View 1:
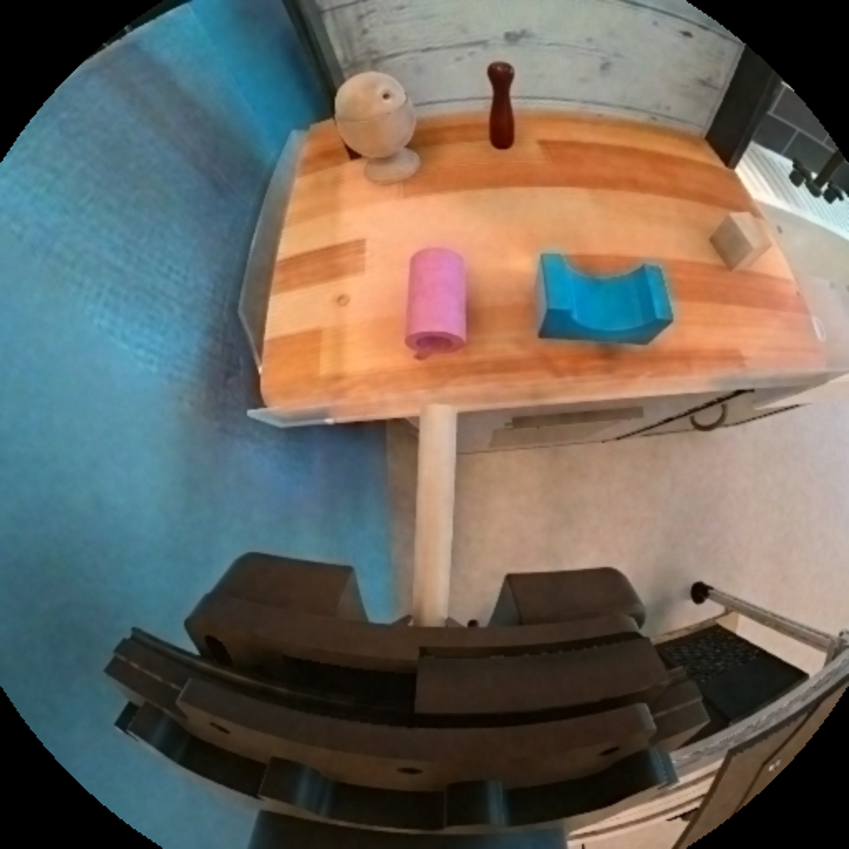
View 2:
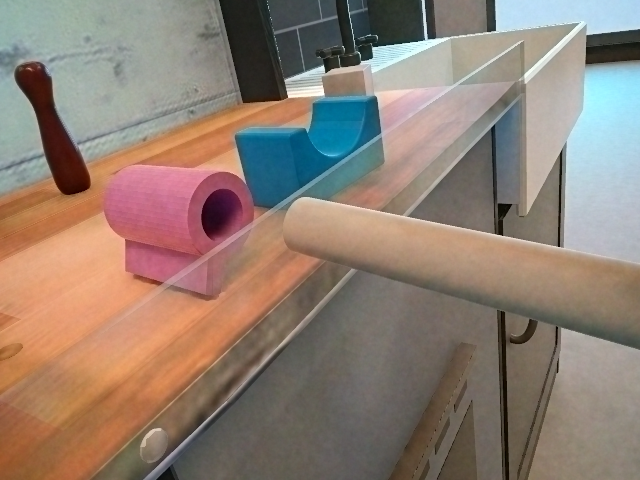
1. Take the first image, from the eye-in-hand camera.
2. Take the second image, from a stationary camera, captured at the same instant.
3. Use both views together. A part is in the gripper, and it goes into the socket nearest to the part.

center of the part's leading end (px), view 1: (438, 406)
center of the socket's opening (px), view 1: (434, 343)
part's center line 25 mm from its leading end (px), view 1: (436, 467)
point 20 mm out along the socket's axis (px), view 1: (433, 387)
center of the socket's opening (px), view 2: (222, 215)
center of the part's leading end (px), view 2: (300, 224)
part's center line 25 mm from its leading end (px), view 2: (381, 244)
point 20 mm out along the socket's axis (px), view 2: (272, 223)
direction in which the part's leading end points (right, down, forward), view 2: [-0.79, -0.20, 0.58]
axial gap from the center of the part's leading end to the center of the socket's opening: 27.6 mm
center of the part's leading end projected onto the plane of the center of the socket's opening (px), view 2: (229, 214)
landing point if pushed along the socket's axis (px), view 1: (440, 343)
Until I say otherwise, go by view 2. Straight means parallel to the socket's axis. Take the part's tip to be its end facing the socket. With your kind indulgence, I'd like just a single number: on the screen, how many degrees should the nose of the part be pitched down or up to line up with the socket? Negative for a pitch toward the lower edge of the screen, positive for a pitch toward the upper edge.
-4°
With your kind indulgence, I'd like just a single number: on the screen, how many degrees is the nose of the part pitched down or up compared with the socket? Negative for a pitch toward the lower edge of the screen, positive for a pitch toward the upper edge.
+4°
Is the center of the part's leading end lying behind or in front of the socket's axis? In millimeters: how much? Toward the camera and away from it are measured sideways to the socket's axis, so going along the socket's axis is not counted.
2.5 mm behind
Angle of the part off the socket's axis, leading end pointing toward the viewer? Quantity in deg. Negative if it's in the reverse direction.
1
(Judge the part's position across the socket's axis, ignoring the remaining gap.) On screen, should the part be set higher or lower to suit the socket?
lower
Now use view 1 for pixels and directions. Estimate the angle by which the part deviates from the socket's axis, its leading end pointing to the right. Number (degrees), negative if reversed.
0
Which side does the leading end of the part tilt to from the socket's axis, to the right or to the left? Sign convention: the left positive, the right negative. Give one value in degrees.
0
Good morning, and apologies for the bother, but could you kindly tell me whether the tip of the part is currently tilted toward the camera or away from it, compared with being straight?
Toward
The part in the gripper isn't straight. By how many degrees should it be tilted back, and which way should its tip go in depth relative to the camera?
4°, tip away from the camera
